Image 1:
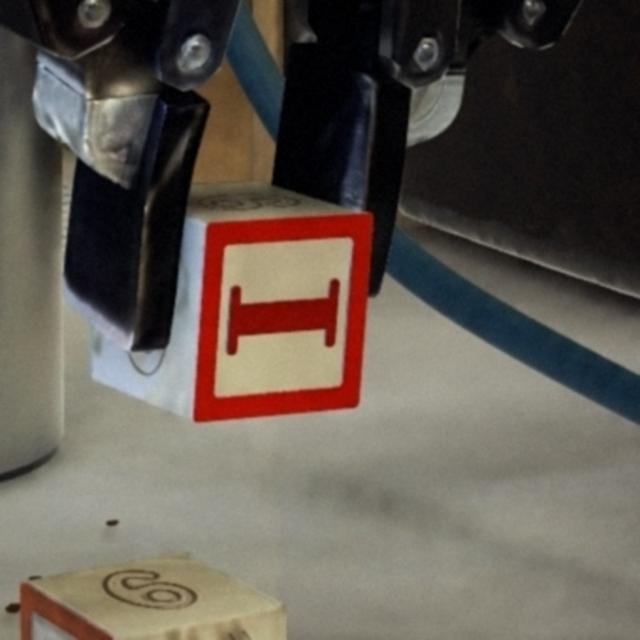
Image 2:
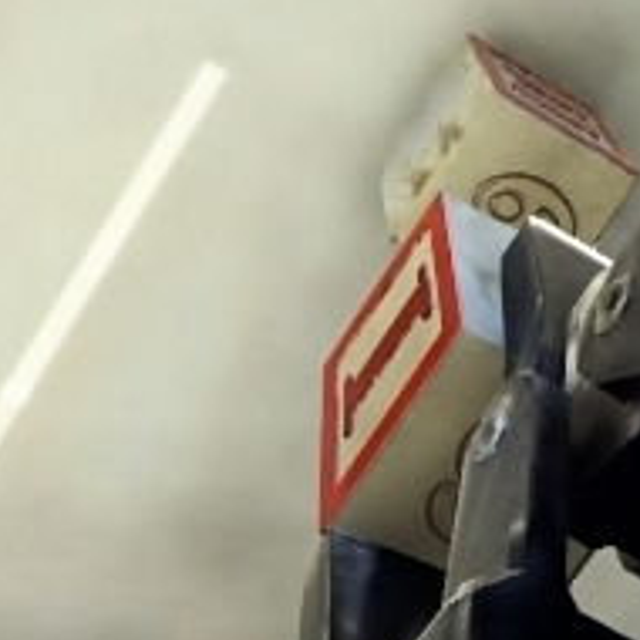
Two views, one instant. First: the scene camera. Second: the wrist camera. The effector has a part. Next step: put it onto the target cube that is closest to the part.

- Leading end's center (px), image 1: [222, 393]
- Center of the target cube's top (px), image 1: [152, 592]
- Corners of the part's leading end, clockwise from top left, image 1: [85, 379], [249, 366], [361, 408], [193, 423]
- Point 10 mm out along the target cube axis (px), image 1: [152, 530]
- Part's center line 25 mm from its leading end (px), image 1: [231, 230]
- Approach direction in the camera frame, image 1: [0.01, 0.97, 0.23]
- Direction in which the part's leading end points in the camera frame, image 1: [-0.05, 0.98, 0.17]
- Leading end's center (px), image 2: [477, 323]
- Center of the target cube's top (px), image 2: [519, 208]
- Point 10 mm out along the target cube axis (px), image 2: [530, 236]
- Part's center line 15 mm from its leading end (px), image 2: [491, 396]
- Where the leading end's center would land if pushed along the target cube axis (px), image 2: [449, 217]
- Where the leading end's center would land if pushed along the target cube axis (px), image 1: [221, 602]
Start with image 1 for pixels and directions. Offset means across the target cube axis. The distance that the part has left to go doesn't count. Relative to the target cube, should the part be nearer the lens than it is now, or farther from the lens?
Farther
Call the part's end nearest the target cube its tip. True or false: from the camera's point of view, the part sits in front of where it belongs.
True
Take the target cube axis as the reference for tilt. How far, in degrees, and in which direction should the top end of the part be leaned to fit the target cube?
3° to the left
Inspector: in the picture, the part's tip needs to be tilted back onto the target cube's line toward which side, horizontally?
Right
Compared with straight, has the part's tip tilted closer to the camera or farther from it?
Closer to the camera.
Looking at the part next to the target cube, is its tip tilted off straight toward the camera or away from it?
Its tip is tilted off toward the camera.
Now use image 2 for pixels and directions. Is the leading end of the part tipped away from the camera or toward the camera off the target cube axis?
Toward
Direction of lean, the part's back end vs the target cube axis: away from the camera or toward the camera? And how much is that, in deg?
Away, 4 degrees
